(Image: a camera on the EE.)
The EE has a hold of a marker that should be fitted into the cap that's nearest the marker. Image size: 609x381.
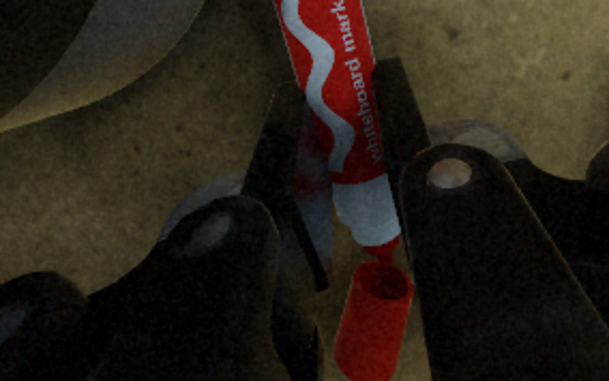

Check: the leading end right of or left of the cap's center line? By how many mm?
0 mm

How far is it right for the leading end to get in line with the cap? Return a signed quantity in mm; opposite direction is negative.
0

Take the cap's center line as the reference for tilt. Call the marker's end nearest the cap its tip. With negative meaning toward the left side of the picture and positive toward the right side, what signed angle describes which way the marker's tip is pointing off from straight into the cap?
+24.0°

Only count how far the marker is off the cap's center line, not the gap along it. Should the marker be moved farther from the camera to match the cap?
Yes

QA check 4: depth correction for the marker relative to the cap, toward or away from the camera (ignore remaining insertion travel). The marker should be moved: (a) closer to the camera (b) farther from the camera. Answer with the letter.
b

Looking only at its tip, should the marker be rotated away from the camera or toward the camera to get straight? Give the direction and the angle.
Toward the camera, 10.9°
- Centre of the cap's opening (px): [383, 280]
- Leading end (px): [386, 262]
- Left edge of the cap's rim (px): [359, 272]
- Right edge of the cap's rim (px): [408, 289]
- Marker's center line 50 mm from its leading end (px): [335, 67]
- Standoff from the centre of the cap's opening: 10 mm
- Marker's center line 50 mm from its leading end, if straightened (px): [436, 63]
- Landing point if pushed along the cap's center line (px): [377, 299]
